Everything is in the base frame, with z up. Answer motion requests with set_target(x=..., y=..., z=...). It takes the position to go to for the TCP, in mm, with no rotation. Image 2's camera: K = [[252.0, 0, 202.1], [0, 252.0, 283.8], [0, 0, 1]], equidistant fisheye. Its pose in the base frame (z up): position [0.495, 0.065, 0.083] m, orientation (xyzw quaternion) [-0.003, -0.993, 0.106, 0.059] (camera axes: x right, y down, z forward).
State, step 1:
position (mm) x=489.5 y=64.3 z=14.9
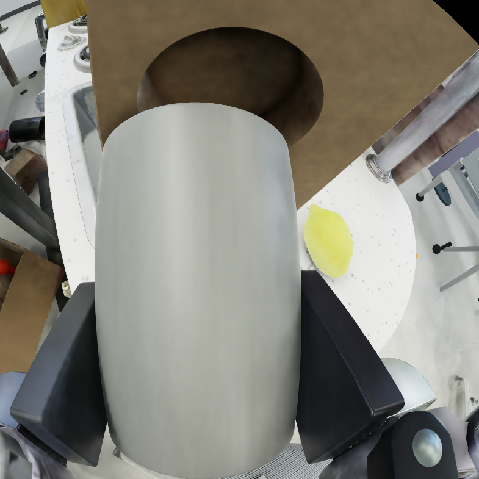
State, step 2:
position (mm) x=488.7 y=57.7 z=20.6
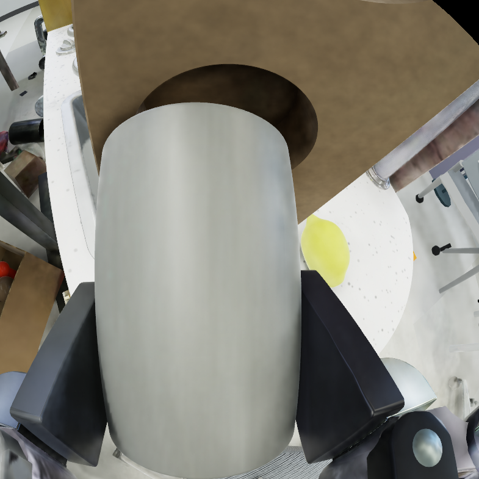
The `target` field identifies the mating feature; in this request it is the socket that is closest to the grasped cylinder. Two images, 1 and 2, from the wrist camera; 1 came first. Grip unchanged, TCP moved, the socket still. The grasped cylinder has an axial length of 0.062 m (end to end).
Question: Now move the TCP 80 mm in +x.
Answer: set_target(x=568.7, y=57.7, z=20.6)
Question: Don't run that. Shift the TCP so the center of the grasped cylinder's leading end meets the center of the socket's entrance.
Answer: set_target(x=481.5, y=54.0, z=23.2)
